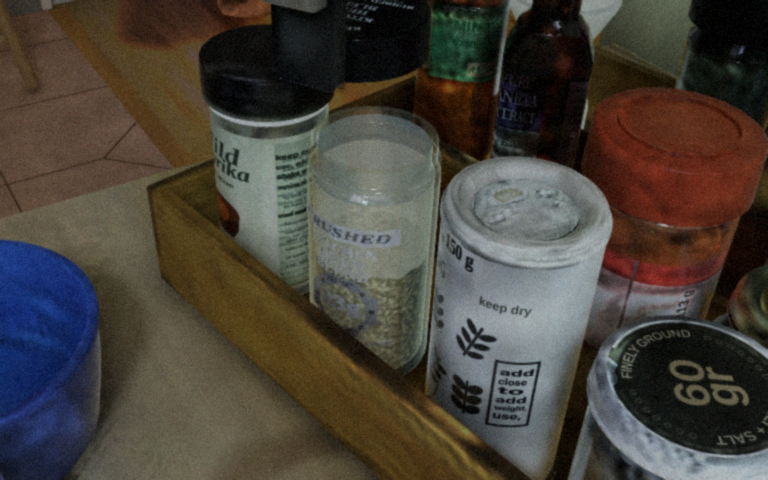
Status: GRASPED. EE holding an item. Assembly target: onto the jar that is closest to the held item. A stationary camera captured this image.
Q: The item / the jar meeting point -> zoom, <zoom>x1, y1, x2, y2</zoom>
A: <zoom>190, 0, 530, 340</zoom>
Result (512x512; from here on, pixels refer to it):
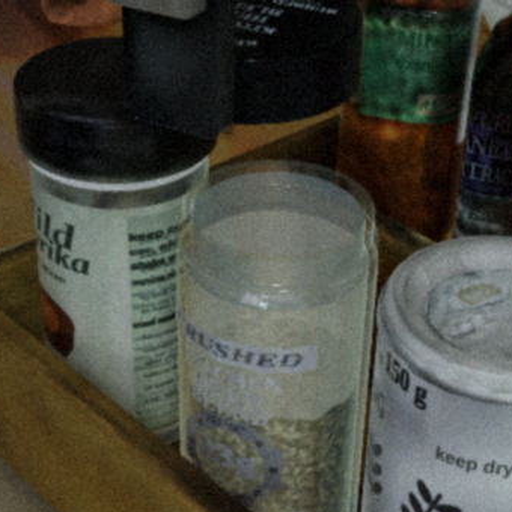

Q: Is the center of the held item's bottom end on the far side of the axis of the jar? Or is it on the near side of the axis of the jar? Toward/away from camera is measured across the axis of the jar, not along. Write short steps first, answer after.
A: Leading end at (246, 71), jar at (278, 206)
Gap along the axis ≈ 30.7 mm
Pushed straight on, it lands at (245, 195)
Its miss has a component of 10.2 px to the far side
Scale that way ≈ 2.26 px/mm
Offset = 10.2 / 2.26 = 4.5 mm
Answer: Far side

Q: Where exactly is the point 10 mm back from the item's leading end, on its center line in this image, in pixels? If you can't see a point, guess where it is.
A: (247, 27)

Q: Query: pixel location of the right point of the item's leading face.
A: (361, 75)

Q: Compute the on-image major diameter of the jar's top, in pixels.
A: 193 px

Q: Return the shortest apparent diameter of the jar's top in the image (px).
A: 100 px

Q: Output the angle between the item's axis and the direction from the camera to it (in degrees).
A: 65 degrees

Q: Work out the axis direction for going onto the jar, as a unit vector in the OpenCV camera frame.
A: [-0.03, 0.79, 0.61]

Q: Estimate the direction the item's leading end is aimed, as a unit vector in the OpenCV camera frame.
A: [-0.04, 0.79, 0.61]

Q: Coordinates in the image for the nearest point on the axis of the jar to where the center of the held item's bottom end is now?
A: (282, 82)

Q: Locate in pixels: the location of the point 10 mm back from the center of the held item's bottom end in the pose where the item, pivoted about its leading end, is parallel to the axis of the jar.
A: (247, 27)
